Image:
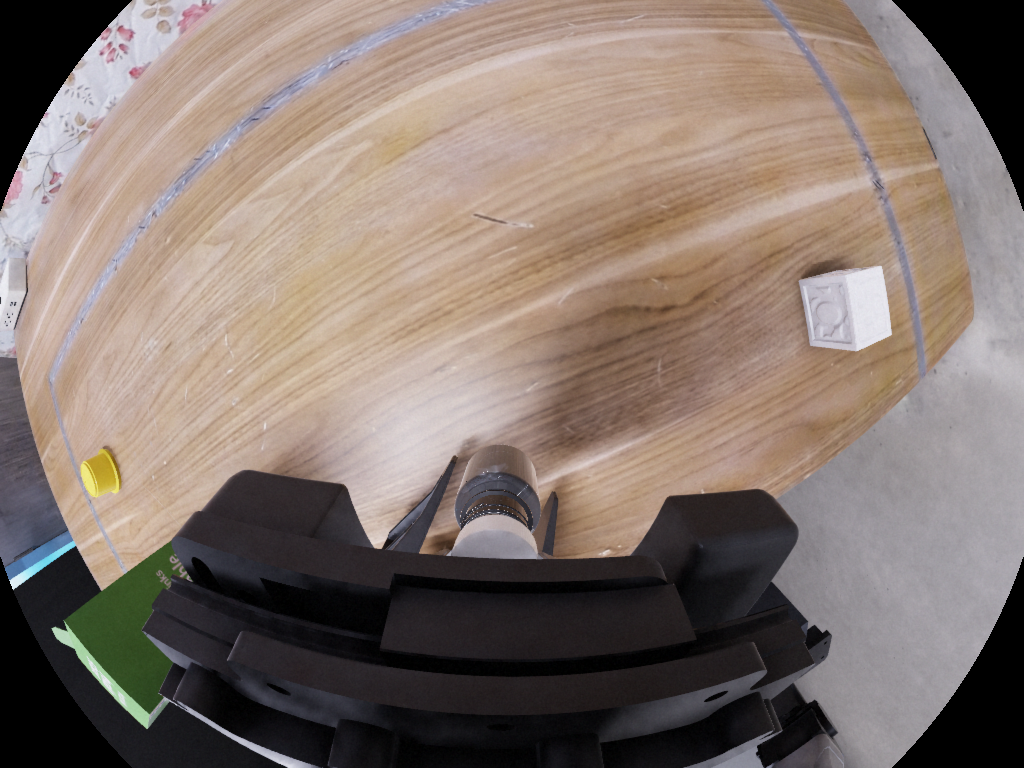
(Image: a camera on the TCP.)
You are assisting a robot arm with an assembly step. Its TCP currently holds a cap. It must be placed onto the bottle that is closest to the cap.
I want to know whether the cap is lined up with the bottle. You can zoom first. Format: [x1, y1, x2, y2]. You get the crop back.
[430, 470, 590, 630]
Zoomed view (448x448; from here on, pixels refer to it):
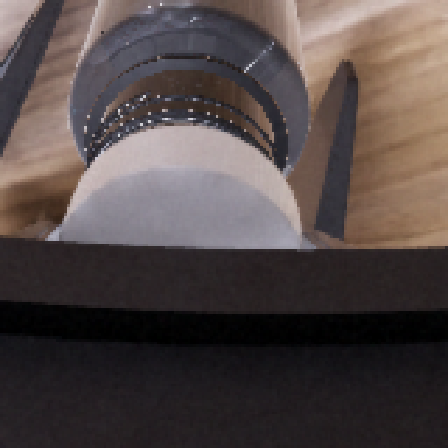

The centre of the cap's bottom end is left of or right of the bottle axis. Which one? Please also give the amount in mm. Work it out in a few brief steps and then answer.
Leading end at (183, 231), bottle at (181, 199)
Gap along the axis ≈ 6.8 mm
Pushed straight on, it lands at (185, 209)
Its miss has a component of 5.2 px right
Scale that way ≈ 6.05 px/mm
Offset = 5.2 / 6.05 = 0.9 mm
Final answer: 0.9 mm right

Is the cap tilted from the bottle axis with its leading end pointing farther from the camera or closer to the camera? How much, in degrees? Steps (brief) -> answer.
If it were straight, the cap would be seen about 35° from end-on
It's seen about 24° from end-on
Its rear end leans 35 - 24 = 11° closer to the camera, so its leading end points farther from the camera
Final answer: 11 deg farther
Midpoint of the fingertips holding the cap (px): (173, 250)
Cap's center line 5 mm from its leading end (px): (182, 244)
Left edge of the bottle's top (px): (80, 189)
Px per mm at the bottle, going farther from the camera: 4.9
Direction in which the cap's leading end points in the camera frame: [0.00, 0.04, 1.00]
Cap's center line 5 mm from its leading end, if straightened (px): (182, 249)
